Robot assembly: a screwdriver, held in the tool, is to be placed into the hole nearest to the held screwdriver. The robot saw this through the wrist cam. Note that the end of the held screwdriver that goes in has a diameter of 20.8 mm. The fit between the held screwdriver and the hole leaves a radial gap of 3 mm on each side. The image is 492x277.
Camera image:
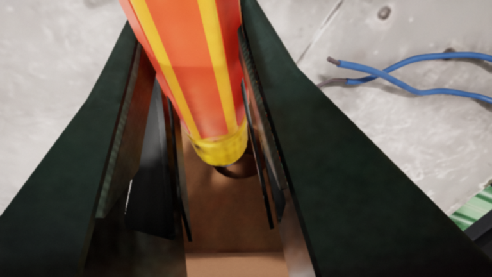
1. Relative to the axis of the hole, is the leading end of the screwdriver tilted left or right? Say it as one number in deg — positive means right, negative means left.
3

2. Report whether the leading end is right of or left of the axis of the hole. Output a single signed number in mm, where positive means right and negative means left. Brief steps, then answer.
Leading end at (225, 156), hole at (240, 151)
Gap along the axis ≈ 1.2 mm
Pushed straight in, it lands at (225, 157)
Its miss has a component of 15.4 px left
Scale that way ≈ 2.38 px/mm
Offset = 15.4 / 2.38 = 6.5 mm
So: -6.5

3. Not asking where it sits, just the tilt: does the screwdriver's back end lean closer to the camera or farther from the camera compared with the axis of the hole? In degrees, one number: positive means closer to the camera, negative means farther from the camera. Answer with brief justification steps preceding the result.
If it were straight, the screwdriver would be seen about 34° from end-on
It's seen about 24° from end-on
Its back end leans 34 - 24 = 10° closer to the camera, so its leading end points farther from the camera
So: 10

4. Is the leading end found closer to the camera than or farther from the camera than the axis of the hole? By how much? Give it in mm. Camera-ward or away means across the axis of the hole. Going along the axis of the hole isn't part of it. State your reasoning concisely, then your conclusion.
Leading end at (225, 156), hole at (240, 151)
Gap along the axis ≈ 1.2 mm
Pushed straight in, it lands at (225, 157)
Its miss has a component of 4.8 px closer to the camera
Scale that way ≈ 1.96 px/mm
Offset = 4.8 / 1.96 = 2.4 mm
So: 2.4 mm closer

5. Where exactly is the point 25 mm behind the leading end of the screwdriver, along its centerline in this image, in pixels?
(217, 128)

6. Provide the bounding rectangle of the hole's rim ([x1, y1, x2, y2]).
[209, 126, 271, 178]

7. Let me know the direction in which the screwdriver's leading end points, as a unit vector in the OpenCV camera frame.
[0.07, 0.44, 0.89]

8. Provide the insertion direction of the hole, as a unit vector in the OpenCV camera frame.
[0.04, 0.60, 0.80]

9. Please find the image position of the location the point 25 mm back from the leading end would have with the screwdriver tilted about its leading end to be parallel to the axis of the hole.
(219, 117)

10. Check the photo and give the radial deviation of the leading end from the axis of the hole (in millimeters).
6.9
